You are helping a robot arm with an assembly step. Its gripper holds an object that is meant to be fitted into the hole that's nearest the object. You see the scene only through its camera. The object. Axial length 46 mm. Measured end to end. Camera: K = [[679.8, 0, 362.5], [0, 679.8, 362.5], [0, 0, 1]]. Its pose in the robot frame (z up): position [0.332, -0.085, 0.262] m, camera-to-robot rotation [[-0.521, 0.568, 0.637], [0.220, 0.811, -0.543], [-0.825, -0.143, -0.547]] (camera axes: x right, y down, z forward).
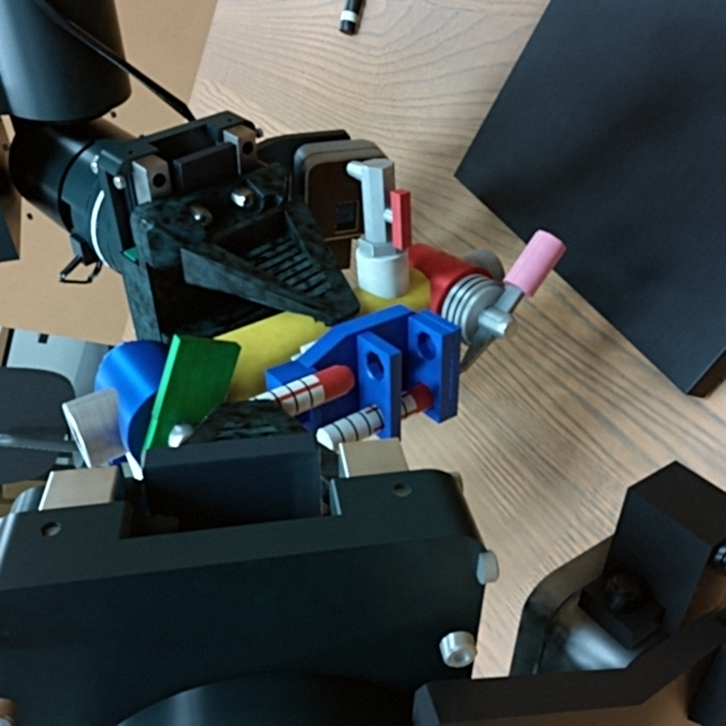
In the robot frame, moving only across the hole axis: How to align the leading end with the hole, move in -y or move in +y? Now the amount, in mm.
1.2 mm -y
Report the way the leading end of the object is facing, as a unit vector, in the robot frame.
[-0.26, -0.36, -0.89]
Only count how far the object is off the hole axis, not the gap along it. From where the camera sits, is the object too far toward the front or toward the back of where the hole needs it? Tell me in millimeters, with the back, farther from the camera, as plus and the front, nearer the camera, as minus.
-3.0 mm
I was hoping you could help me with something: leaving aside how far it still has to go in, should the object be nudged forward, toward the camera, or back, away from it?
back
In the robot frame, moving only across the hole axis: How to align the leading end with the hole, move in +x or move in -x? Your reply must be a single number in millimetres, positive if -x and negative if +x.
-2.8
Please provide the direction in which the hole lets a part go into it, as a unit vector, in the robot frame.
[-0.31, -0.34, -0.89]
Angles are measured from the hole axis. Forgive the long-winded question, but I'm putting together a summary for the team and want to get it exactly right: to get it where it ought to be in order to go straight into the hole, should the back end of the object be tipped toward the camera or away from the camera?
Away
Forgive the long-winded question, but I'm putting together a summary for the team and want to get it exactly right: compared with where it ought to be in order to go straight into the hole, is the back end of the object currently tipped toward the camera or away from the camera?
Toward
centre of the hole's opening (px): (374,366)
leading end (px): (348,376)
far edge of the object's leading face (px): (342,378)
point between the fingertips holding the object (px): (247,415)
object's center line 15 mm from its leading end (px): (307,393)
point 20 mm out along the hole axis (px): (320,388)
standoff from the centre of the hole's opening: 11.3 mm
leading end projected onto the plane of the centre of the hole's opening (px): (378,364)
